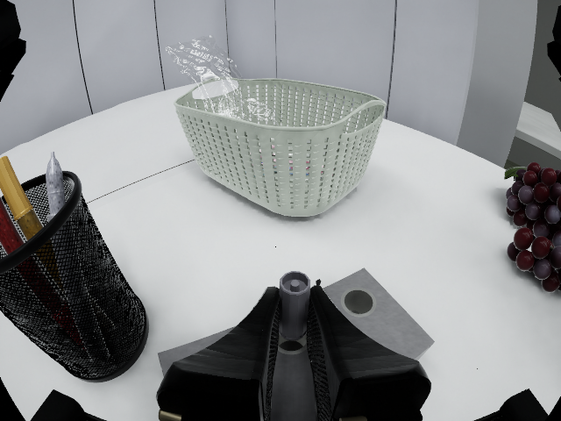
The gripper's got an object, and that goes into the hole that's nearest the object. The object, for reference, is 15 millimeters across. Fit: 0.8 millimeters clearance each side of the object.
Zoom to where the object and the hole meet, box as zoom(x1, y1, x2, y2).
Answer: zoom(220, 250, 340, 370)
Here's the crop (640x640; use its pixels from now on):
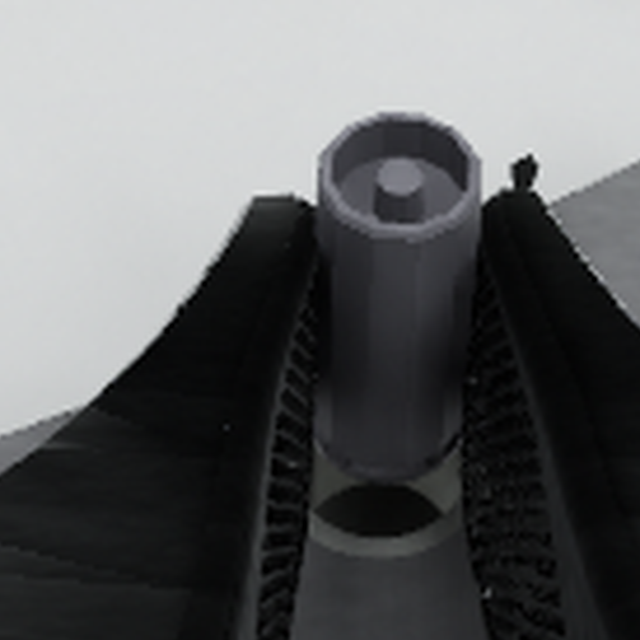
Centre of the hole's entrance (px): (380, 460)
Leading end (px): (386, 415)
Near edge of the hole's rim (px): (377, 538)
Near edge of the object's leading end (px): (385, 485)
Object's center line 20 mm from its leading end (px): (393, 295)
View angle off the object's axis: 30°
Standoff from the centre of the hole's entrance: 5.0 mm
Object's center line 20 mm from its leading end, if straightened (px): (390, 300)
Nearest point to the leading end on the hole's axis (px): (380, 436)
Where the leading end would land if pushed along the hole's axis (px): (386, 439)
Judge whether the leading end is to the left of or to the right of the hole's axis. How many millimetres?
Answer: 0.5 mm right
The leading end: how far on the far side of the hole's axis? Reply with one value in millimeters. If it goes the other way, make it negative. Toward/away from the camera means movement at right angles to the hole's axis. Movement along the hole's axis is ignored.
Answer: 2.3
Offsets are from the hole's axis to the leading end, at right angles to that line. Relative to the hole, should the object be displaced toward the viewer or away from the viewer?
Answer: Toward the viewer
